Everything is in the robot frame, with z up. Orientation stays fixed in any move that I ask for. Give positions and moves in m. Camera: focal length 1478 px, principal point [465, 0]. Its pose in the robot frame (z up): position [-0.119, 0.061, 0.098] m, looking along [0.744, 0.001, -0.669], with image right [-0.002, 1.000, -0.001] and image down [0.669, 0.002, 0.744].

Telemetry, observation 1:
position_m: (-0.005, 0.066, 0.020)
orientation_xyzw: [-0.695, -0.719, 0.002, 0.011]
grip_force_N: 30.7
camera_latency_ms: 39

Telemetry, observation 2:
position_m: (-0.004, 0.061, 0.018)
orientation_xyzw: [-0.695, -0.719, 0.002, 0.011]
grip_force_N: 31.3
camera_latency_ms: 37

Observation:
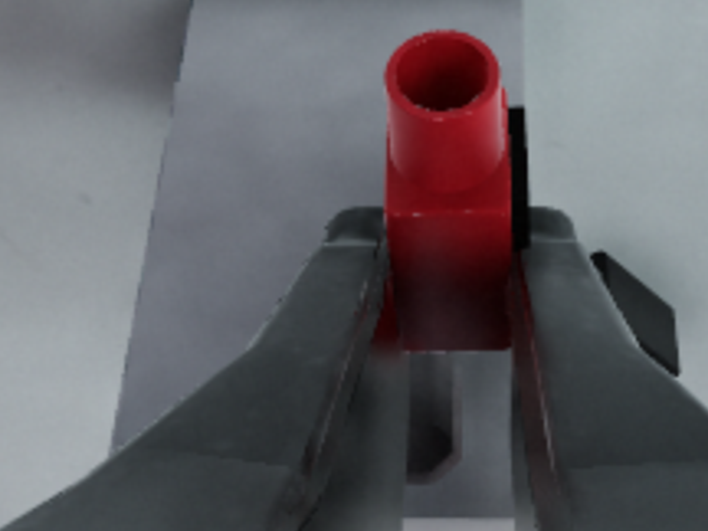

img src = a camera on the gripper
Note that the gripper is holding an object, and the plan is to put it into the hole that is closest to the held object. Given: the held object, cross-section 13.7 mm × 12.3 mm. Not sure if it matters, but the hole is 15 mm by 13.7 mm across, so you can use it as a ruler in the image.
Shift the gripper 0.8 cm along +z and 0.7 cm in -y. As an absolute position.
(-0.004, 0.054, 0.026)
